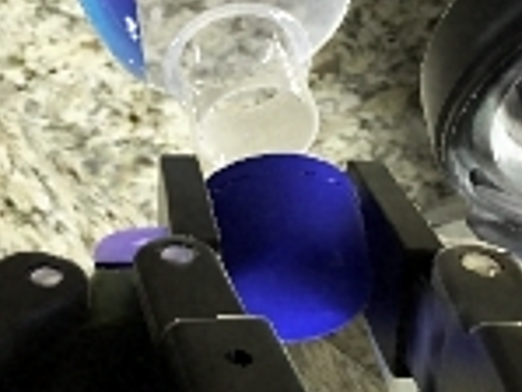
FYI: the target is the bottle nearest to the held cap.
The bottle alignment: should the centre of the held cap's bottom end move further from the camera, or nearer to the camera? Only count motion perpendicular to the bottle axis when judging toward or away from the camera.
Nearer

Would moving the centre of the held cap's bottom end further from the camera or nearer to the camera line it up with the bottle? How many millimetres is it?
2 mm nearer

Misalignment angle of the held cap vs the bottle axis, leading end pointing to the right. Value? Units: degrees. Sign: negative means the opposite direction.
+6

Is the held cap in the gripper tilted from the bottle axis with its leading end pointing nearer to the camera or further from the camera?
Nearer

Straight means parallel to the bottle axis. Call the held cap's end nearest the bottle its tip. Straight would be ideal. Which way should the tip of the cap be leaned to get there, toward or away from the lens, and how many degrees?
Away from the lens, 4°

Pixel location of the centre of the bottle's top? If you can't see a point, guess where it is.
x=255, y=129

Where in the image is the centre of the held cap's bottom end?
x=273, y=206

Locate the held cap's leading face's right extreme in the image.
x=356, y=192

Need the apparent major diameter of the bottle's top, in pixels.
128

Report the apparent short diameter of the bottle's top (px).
92

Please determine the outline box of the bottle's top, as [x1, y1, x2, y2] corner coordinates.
[192, 81, 319, 174]

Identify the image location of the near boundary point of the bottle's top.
x=242, y=82

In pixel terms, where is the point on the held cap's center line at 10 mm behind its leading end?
x=280, y=252

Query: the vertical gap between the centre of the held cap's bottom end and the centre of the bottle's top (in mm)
18

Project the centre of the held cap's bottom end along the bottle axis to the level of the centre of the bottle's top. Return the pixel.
x=254, y=137
